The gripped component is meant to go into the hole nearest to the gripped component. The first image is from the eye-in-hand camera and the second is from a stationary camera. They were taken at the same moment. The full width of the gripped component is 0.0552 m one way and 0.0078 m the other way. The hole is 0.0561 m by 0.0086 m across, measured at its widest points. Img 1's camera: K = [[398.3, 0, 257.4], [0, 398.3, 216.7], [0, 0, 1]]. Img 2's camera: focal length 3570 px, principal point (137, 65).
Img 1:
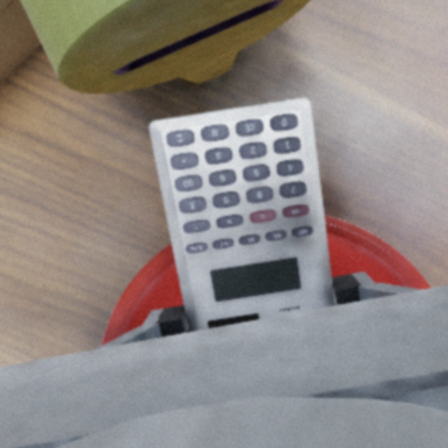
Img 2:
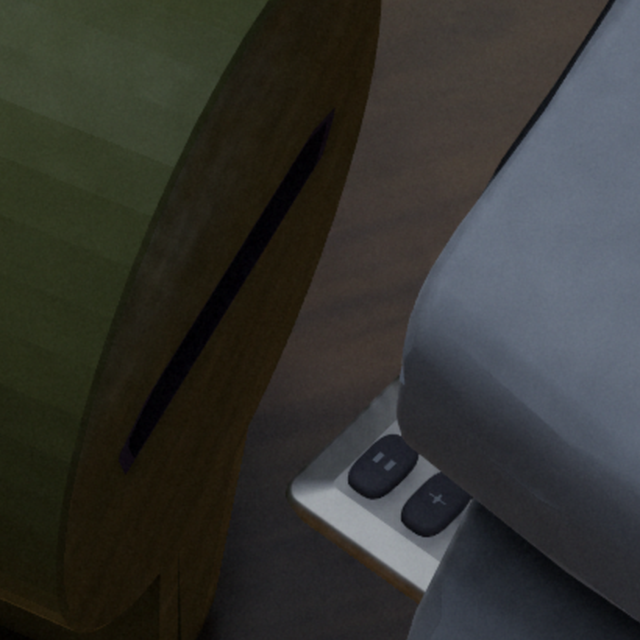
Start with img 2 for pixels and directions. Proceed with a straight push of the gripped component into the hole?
No. Swing the gripped component's tail end 12° up in the image and 8° farther from the camera, pivoting on its leading end. Then slide it straight in.
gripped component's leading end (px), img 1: (229, 108)
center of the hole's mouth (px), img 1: (198, 36)
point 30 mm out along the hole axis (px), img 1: (235, 123)
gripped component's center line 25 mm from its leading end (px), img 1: (240, 181)
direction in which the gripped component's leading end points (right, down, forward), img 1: [-0.15, -0.97, -0.19]
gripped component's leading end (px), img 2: (421, 359)
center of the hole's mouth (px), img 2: (231, 283)
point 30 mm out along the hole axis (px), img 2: (462, 376)
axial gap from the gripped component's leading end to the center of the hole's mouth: 24.8 mm
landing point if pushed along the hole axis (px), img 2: (231, 282)
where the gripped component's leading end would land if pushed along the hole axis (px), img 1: (198, 36)

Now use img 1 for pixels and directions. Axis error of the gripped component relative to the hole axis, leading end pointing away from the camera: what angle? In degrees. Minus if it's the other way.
-1
